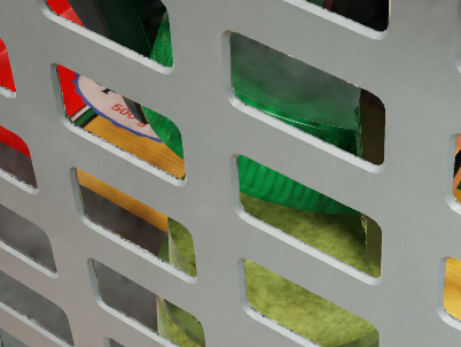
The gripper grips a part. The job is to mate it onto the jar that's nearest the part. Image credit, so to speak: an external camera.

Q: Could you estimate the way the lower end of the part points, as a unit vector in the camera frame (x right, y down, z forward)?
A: [-0.34, 0.83, 0.44]

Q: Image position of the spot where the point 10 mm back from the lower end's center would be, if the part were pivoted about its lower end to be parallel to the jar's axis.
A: (284, 93)

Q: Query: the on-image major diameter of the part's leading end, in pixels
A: 293

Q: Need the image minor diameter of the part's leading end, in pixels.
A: 137

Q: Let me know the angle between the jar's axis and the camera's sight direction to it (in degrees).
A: 48

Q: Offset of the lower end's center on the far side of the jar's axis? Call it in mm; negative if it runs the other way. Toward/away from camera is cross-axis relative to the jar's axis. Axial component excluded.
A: 2.5

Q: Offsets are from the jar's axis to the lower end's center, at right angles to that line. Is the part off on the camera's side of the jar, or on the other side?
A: the other side

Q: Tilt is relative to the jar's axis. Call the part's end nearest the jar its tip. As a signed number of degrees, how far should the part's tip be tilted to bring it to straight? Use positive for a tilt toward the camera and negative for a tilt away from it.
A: -10°

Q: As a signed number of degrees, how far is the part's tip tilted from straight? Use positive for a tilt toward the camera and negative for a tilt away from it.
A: +10°

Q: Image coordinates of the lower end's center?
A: (283, 128)

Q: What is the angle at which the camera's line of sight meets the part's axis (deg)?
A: 62

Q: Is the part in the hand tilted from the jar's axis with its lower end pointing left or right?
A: Left

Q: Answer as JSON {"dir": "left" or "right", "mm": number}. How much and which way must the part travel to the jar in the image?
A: {"dir": "right", "mm": 3.0}

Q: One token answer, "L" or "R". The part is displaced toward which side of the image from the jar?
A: L

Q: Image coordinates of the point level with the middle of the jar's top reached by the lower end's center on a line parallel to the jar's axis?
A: (281, 203)

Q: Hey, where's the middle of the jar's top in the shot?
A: (293, 211)

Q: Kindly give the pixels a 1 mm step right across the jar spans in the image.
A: 4.2
